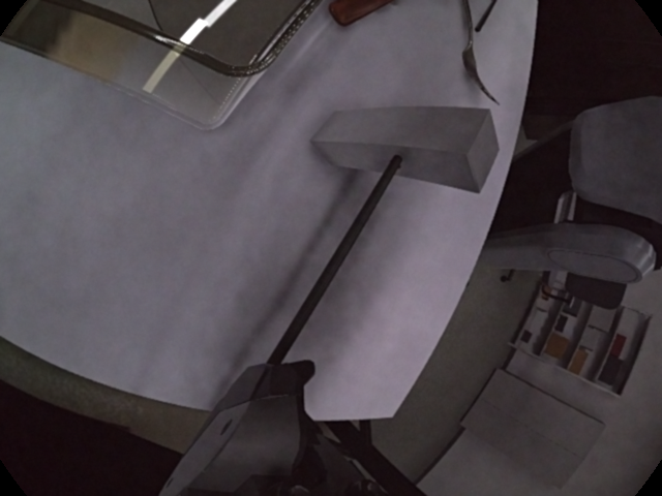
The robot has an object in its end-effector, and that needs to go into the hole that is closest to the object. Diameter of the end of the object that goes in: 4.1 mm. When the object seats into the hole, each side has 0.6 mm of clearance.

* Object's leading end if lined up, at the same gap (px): (394, 164)
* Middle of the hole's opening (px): (395, 164)
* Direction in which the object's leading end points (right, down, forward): [0.52, -0.85, 0.11]
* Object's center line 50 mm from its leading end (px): (331, 268)
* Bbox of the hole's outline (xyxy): [389, 159, 400, 168]
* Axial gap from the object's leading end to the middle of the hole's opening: 0 mm
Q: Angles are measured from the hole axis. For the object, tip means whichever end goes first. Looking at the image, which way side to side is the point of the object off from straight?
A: Left
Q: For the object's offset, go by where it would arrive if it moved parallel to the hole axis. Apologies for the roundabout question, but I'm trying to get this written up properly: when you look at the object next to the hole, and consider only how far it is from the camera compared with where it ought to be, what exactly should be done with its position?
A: Move it farther from the camera
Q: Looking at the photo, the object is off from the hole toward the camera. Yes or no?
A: Yes
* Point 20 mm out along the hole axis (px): (369, 201)
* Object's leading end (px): (399, 156)
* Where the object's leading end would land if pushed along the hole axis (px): (399, 155)
